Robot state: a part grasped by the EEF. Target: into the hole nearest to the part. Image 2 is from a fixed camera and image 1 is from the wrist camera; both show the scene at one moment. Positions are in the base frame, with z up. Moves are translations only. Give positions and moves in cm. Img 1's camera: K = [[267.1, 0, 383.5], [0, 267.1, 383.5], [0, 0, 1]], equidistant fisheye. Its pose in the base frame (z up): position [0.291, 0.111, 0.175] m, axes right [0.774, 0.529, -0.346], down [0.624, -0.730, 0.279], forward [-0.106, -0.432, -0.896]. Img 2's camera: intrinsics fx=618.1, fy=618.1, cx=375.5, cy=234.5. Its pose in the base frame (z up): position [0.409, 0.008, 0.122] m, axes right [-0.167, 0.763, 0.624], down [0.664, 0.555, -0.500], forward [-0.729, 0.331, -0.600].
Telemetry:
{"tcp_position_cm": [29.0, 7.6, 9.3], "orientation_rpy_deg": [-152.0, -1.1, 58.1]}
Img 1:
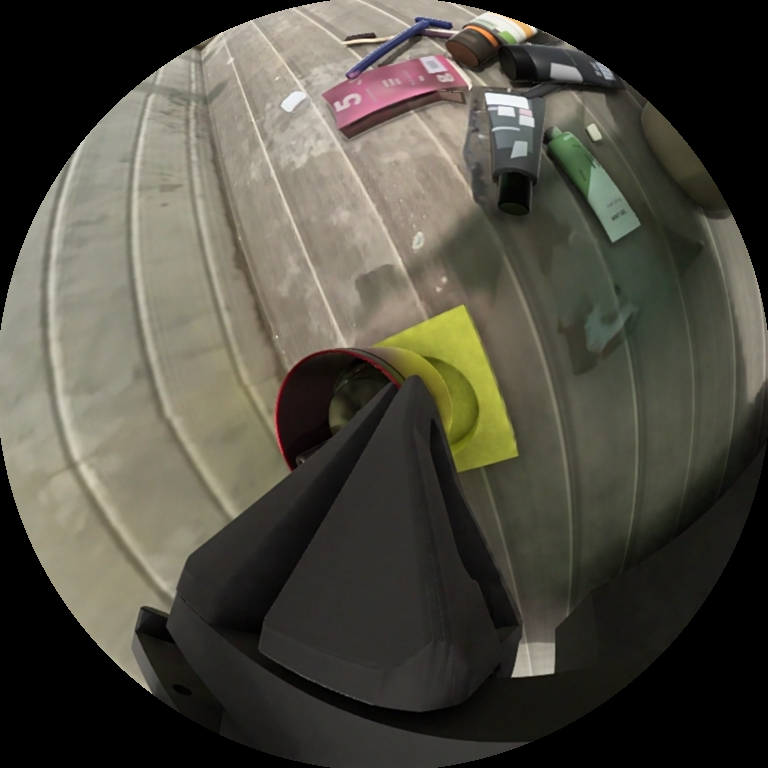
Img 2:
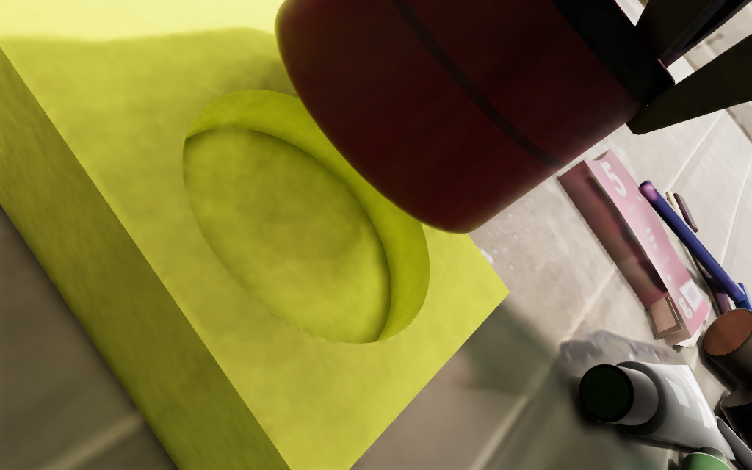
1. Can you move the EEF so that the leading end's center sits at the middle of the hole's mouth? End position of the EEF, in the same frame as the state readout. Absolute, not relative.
[30.5, 7.7, 7.2]

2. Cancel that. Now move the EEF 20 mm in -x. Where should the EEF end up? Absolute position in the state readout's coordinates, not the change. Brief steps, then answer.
Now at [29.0, 7.6, 9.3]
Move by [-2.0, 0.0, 0.0]
x: 29.0 - 2.0 = 27.0
y: 7.6 + 0.0 = 7.6
z: 9.3 + 0.0 = 9.3
Answer: [27.0, 7.6, 9.3]
